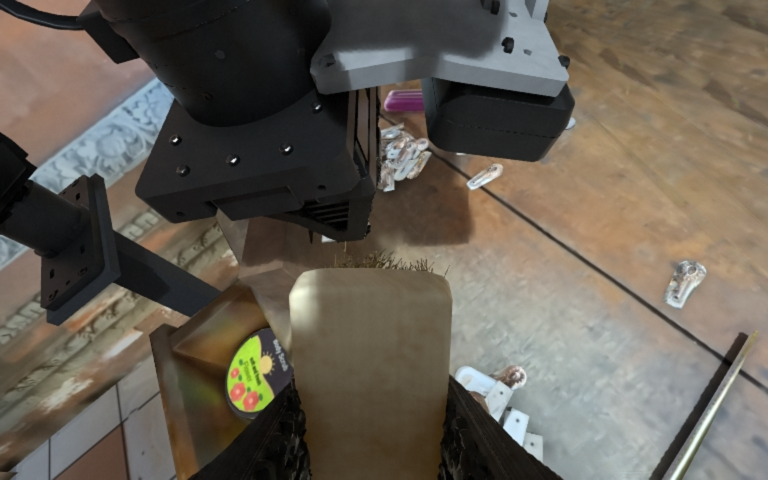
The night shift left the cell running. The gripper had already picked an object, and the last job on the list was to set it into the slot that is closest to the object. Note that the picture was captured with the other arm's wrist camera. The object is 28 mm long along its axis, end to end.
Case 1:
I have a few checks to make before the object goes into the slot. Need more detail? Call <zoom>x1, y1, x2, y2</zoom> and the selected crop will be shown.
<zoom>250, 200, 350, 300</zoom>
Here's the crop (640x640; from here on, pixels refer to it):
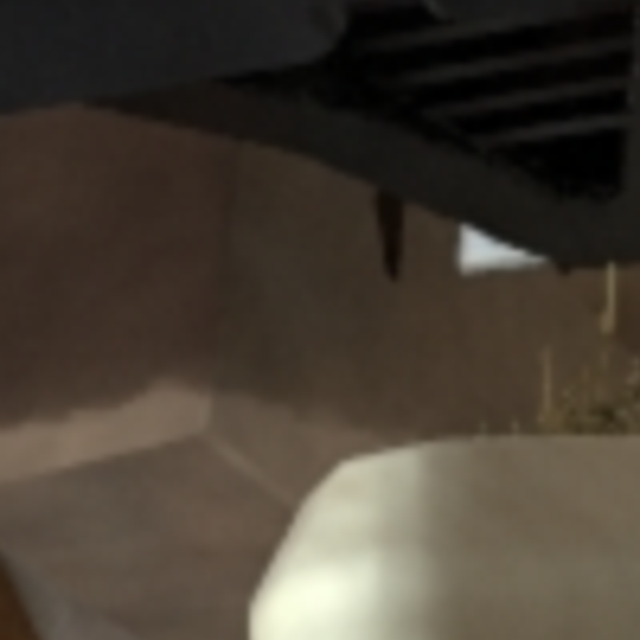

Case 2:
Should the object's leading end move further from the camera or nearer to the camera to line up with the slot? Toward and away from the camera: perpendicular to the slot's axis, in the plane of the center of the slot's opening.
further

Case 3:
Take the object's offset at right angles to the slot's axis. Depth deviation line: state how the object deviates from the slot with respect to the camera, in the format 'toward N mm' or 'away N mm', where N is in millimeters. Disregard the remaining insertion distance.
toward 8.3 mm

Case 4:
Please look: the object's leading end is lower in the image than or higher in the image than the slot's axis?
lower

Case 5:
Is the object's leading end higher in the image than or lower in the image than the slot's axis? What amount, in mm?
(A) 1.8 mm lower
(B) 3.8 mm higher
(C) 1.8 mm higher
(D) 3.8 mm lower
D

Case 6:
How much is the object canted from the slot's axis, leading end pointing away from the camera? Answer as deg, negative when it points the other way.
-5

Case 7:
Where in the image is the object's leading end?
(462, 229)

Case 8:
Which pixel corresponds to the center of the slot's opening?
(389, 205)

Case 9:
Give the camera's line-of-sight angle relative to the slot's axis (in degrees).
63 degrees

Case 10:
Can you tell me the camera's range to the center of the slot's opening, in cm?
23.1 cm

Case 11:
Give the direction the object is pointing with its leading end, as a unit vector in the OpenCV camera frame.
[-0.96, 0.19, 0.20]

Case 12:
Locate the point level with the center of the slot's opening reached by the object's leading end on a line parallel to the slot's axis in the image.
(358, 257)

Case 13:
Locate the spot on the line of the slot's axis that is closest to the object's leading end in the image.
(489, 178)
